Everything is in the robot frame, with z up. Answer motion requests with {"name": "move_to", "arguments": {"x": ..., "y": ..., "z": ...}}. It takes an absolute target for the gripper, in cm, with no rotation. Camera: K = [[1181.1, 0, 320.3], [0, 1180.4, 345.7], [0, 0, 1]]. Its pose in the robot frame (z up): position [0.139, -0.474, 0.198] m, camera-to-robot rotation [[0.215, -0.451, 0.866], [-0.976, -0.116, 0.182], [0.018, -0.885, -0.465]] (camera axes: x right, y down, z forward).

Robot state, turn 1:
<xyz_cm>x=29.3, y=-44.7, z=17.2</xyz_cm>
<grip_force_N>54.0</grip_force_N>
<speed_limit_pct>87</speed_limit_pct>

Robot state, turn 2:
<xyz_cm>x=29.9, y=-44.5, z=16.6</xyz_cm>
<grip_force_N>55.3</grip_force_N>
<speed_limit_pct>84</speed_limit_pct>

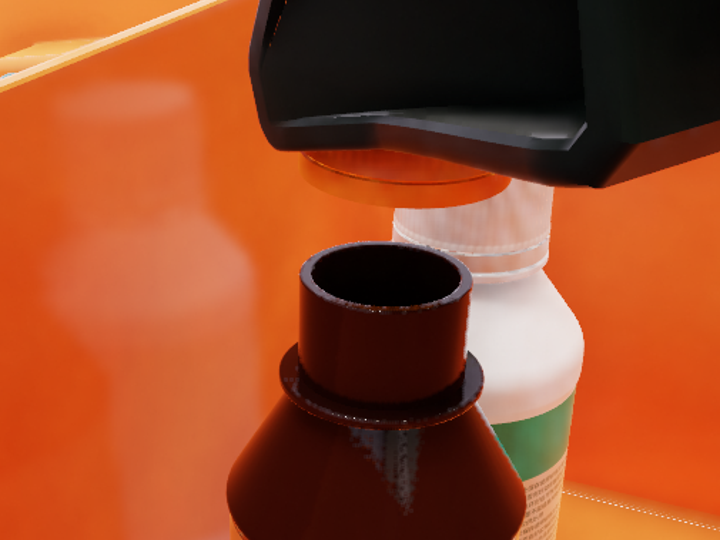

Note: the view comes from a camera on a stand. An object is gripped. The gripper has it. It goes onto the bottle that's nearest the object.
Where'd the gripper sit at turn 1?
x=29.3, y=-44.7, z=17.2

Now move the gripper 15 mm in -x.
{"name": "move_to", "arguments": {"x": 28.4, "y": -44.5, "z": 16.6}}

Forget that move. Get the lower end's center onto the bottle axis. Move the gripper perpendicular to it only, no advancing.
{"name": "move_to", "arguments": {"x": 29.3, "y": -44.4, "z": 16.6}}

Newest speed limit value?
84%
